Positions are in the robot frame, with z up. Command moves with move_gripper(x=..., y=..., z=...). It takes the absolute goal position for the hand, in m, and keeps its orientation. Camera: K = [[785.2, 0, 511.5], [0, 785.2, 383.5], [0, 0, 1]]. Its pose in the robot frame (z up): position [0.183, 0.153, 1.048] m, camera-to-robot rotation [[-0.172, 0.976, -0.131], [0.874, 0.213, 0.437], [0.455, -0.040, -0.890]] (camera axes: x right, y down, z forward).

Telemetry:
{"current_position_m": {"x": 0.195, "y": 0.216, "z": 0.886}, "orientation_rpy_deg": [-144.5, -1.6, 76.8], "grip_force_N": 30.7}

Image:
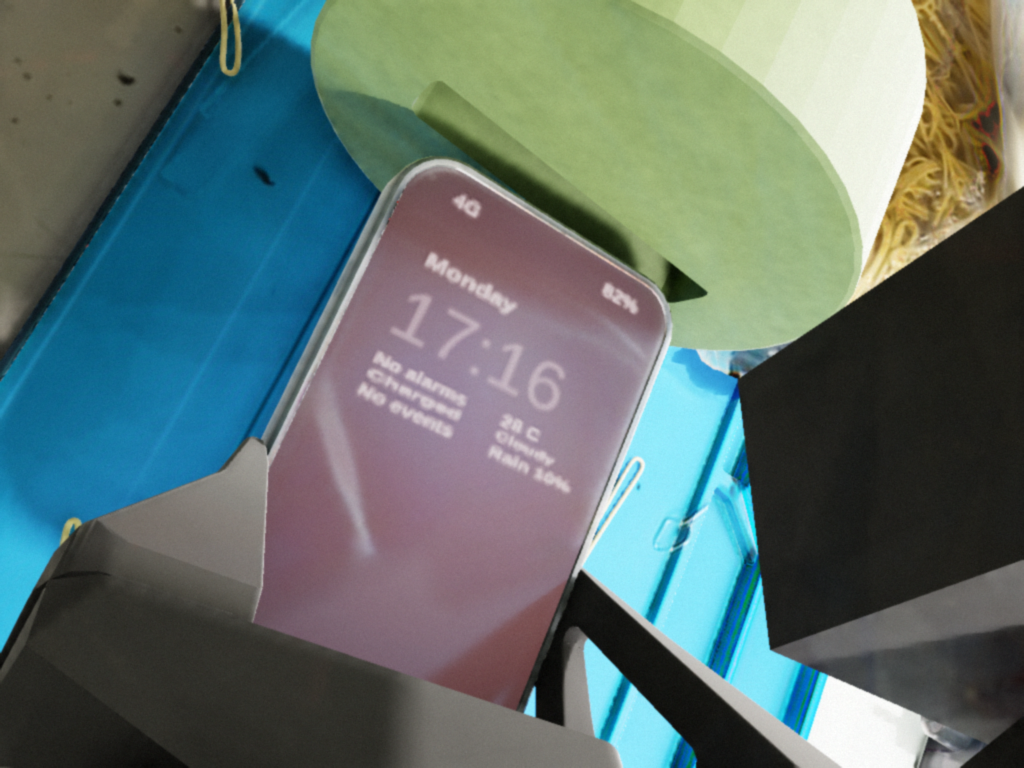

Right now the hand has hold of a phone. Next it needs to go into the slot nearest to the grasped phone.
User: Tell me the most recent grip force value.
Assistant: 30.7 N
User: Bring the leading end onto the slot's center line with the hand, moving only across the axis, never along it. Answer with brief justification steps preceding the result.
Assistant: Now at {"x": 0.195, "y": 0.216, "z": 0.886}
Move by {"x": 0.000, "y": -0.001, "z": 0.002}
x: 0.195 + 0.000 = 0.195
y: 0.216 - 0.001 = 0.215
z: 0.886 + 0.002 = 0.888
Answer: move_gripper(x=0.195, y=0.215, z=0.888)
